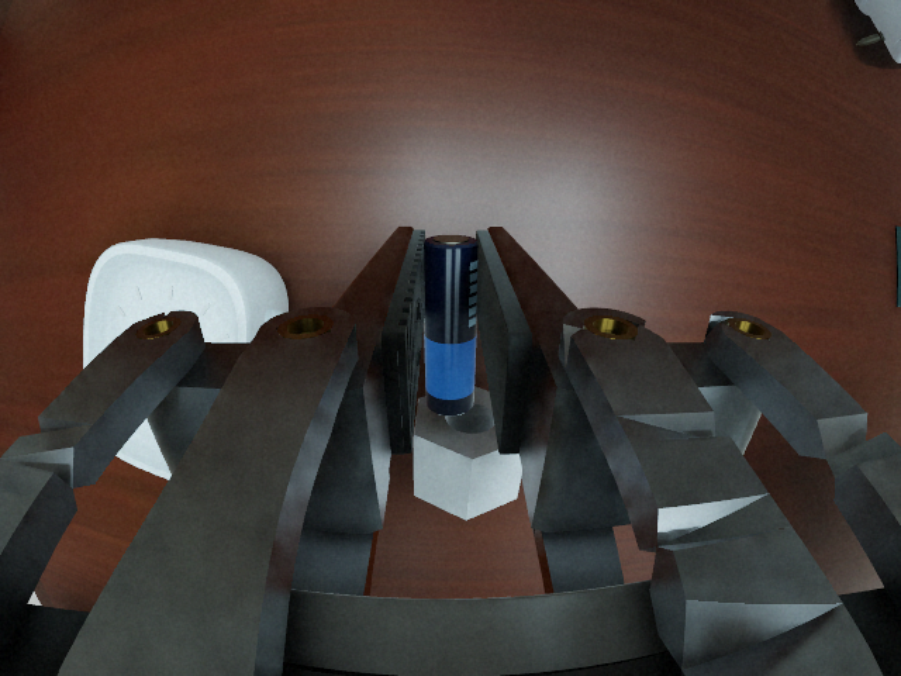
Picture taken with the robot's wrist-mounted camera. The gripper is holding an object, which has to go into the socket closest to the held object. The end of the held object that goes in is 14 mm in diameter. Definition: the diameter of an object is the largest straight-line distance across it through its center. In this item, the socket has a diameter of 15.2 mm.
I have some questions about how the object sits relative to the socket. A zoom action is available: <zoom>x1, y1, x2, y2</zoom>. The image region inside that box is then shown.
<zoom>320, 250, 550, 480</zoom>
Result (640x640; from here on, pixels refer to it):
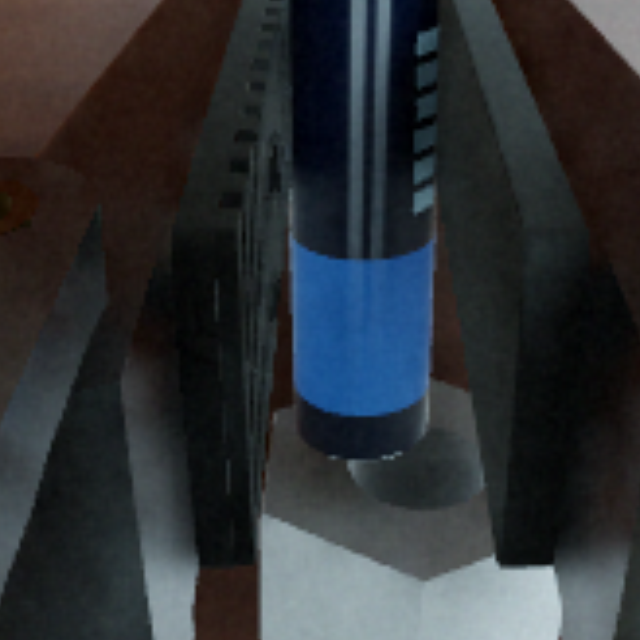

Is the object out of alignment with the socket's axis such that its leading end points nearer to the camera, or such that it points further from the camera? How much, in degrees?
0.7 deg nearer

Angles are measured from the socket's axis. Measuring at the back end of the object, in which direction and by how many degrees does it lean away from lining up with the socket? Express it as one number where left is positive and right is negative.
+2.2°

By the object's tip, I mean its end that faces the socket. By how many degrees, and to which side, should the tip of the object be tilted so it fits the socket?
2.2° to the left

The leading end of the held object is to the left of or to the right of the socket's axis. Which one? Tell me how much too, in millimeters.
6.4 mm left

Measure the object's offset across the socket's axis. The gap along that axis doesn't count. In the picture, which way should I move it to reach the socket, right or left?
right

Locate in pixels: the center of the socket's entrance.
(419, 465)

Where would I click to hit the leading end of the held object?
(361, 437)

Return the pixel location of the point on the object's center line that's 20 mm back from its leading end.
(362, 269)

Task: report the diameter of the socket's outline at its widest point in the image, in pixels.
140

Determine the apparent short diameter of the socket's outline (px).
84

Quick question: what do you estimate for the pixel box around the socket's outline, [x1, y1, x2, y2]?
[349, 425, 488, 509]

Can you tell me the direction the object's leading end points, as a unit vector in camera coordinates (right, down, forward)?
[-0.01, 0.90, 0.43]

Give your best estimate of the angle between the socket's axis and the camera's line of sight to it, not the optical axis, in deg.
53.3

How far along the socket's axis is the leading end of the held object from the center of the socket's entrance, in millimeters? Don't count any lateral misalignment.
3.4 mm

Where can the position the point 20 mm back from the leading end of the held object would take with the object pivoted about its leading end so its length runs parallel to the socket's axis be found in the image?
(369, 270)

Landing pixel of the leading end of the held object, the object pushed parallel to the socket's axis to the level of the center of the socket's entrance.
(359, 462)
